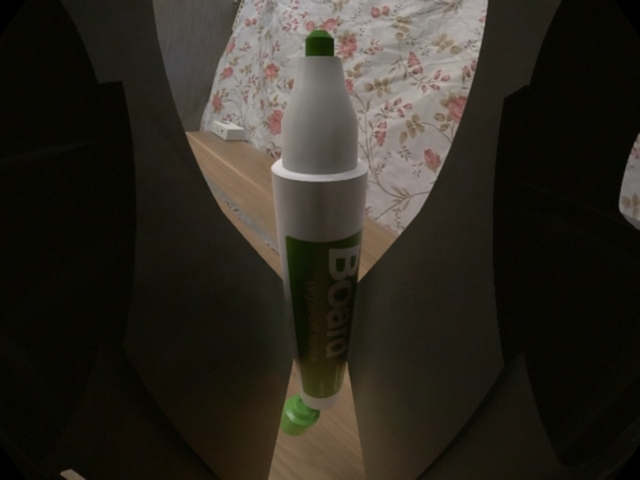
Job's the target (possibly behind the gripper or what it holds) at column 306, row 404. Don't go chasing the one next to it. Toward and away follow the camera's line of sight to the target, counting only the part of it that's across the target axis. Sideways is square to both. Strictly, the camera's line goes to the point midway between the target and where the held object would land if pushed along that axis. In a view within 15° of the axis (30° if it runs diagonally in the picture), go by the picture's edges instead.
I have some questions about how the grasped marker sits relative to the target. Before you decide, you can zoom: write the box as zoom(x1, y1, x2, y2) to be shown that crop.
zoom(250, 310, 380, 440)
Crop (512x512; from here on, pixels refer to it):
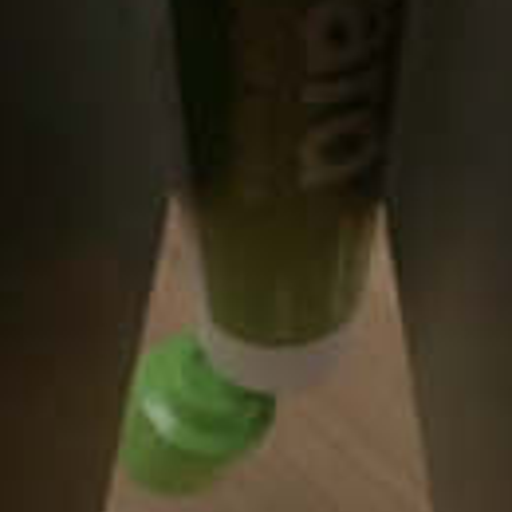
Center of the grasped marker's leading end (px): [278, 324]
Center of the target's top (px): [222, 372]
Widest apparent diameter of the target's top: 96 px
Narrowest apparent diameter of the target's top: 82 px
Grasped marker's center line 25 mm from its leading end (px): [278, 214]
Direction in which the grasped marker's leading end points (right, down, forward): [0.00, 0.84, 0.54]
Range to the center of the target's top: 12.1 cm
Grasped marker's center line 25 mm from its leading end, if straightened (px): [354, 216]
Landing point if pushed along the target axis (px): [259, 350]
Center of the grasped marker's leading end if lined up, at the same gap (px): [239, 347]
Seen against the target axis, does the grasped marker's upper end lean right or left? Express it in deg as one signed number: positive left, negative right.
13
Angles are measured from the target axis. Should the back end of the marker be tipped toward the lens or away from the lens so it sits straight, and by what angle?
Away from the lens, 8°
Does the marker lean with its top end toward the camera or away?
toward
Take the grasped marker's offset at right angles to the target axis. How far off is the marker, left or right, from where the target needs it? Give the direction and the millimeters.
2.0 mm right
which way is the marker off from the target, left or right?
right
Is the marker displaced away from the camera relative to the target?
Yes
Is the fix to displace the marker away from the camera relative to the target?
No
